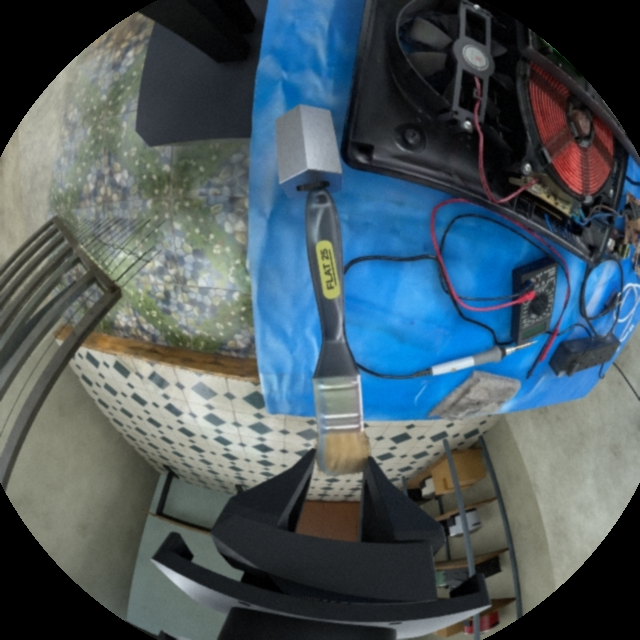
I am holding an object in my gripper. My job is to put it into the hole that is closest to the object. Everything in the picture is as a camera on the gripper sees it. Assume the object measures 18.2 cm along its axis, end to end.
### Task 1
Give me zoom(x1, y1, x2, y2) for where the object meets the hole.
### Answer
zoom(240, 150, 390, 300)
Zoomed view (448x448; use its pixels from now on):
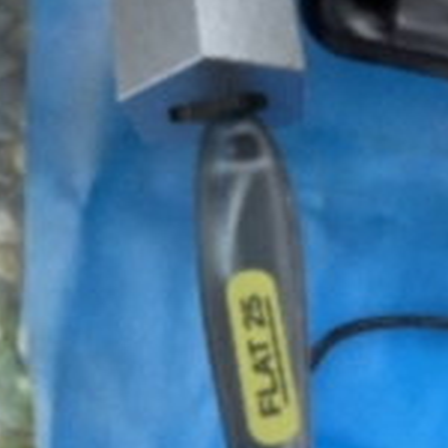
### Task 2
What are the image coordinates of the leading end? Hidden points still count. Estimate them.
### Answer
[231, 109]
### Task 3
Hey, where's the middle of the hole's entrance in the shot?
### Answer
[217, 108]
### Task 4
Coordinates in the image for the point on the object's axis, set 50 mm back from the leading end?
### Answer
[256, 330]
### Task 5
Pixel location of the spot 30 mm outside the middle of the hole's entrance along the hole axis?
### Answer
[233, 237]
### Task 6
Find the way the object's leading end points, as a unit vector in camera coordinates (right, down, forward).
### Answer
[-0.10, -0.99, 0.04]
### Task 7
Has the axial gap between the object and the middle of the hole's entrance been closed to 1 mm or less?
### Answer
Yes
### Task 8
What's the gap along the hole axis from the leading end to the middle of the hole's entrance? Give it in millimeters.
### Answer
0.6 mm
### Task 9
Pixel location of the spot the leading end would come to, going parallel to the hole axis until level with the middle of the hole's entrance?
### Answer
[230, 107]
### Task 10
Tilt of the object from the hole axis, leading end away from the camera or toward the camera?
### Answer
Away
